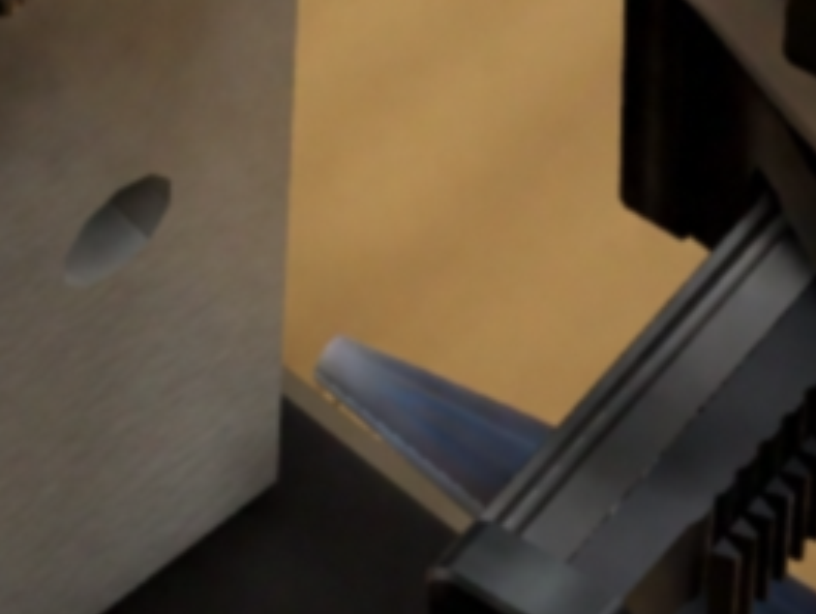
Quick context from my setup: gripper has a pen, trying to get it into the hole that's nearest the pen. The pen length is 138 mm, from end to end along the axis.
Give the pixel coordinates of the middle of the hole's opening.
x=117, y=230

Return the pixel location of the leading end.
x=328, y=357

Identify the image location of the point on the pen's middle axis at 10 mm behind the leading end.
x=439, y=424

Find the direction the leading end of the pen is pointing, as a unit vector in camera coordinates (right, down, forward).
[-0.80, -0.49, 0.35]

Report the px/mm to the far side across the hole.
5.5

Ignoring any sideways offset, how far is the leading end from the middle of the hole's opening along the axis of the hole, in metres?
0.0215 m

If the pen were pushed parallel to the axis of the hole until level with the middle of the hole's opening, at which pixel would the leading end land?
x=132, y=175

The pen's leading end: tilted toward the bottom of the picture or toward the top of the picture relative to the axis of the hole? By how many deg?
down, 11.0 deg

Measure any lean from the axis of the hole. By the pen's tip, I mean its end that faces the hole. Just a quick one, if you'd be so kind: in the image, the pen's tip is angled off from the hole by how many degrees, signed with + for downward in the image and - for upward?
+11.0°

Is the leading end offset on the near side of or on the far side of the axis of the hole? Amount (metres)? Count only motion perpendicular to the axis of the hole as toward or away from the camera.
near side, 0.0048 m

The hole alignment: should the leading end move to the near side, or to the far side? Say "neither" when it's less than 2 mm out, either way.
far side

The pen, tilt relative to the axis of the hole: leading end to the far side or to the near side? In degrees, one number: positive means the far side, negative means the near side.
-2.9
